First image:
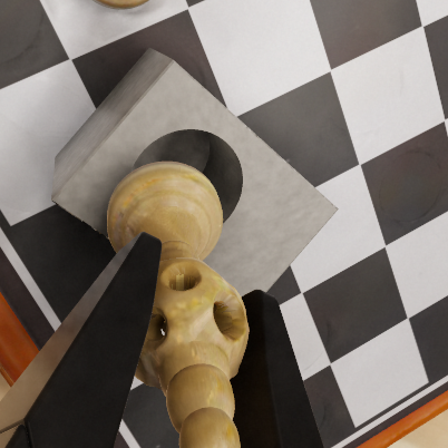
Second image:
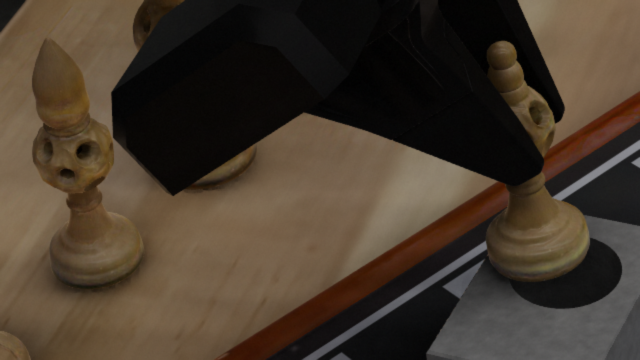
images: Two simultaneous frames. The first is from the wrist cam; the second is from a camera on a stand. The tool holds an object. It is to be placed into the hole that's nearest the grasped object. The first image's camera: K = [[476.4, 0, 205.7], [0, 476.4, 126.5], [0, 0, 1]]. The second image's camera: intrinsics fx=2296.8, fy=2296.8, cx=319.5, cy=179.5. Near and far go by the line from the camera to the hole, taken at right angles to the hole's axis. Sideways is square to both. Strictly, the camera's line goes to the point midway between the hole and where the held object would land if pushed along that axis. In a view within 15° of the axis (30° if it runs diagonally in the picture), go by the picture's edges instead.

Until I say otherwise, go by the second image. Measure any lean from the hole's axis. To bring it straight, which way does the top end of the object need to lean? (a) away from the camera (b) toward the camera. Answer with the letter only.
b
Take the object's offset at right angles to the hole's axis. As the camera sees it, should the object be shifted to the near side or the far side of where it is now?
the near side
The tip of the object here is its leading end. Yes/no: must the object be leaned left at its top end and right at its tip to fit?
no
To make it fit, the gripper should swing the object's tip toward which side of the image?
Left
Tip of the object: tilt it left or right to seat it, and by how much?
Left by 5.6°
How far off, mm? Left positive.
6.3 mm
